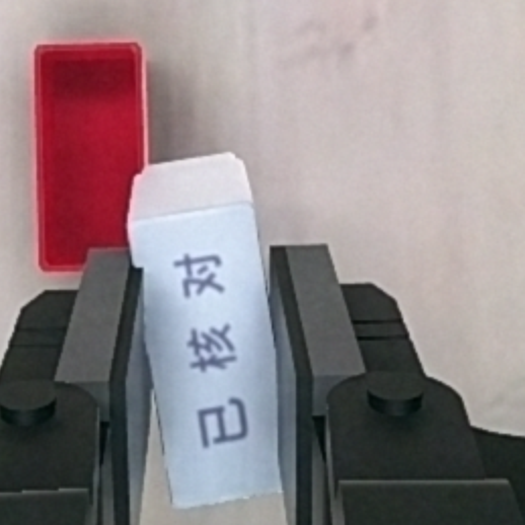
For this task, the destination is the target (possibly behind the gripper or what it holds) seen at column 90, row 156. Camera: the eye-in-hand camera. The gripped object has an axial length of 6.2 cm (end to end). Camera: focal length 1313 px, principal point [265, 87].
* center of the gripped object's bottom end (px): [204, 264]
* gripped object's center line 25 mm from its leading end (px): [207, 294]
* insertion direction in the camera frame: [-0.06, 0.05, 1.00]
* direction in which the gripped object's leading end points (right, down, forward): [-0.06, -0.03, 1.00]
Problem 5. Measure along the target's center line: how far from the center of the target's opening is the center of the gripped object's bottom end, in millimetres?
Can't tell exactly when looking along the axis: probably 0 to 17 mm. A look from the side would help.
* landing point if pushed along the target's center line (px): [204, 262]
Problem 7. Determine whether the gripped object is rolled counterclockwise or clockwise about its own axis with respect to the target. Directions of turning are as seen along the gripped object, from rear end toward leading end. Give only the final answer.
counterclockwise
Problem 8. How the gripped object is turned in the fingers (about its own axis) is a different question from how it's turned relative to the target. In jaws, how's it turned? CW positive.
-8°
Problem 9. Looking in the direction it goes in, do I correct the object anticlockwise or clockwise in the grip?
clockwise
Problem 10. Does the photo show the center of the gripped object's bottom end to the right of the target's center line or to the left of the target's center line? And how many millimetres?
18.6 mm right
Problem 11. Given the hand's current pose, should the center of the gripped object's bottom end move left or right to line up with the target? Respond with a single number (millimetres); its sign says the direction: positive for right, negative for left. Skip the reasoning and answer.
-18.6
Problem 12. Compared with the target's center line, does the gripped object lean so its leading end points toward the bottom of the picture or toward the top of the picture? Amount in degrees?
5° up
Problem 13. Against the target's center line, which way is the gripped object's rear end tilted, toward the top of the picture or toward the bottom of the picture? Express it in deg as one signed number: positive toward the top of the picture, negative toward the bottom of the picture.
-5
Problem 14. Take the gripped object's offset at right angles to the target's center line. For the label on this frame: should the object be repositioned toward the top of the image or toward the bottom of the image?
Top
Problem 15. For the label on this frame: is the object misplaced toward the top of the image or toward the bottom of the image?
Bottom
